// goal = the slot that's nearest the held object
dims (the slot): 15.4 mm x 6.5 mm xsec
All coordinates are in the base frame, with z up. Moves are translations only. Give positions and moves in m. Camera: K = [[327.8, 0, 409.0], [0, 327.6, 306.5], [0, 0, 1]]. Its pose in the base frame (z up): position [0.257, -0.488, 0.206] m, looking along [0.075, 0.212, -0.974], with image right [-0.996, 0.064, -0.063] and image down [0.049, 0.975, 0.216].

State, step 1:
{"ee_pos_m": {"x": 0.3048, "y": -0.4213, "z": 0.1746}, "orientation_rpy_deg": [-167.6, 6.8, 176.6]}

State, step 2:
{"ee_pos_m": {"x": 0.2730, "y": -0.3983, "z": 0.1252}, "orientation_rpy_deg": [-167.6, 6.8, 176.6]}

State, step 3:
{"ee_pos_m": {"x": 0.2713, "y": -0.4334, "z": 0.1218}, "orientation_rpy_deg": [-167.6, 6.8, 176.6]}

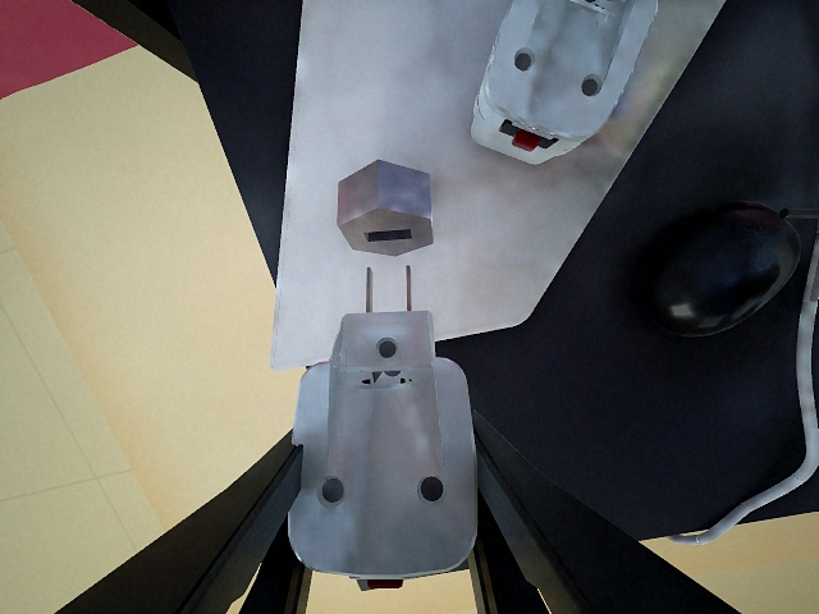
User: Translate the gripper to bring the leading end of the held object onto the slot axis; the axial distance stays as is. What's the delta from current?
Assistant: {"x": 0.0001, "y": -0.0003, "z": 0.0005}
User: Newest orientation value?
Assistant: [-167.6, 6.8, 176.6]
